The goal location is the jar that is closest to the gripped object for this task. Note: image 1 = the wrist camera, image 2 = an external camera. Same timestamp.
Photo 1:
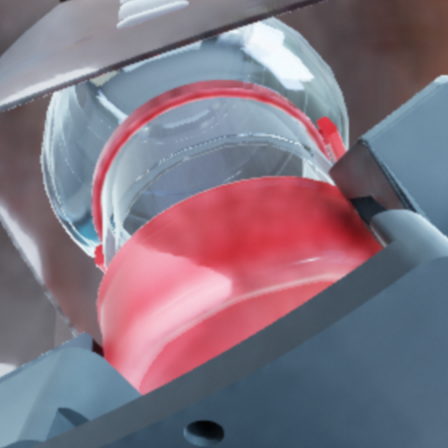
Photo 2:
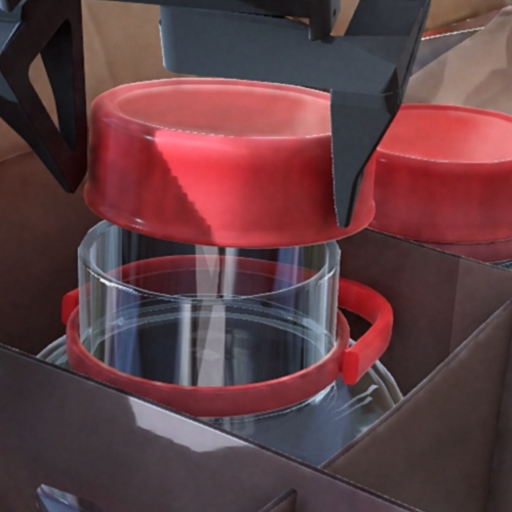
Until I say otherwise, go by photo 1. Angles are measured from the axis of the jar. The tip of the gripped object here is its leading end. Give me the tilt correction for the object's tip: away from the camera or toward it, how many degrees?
Away from the camera, 4°
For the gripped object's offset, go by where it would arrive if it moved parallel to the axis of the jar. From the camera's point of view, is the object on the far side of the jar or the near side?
The far side
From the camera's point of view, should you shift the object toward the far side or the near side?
The near side
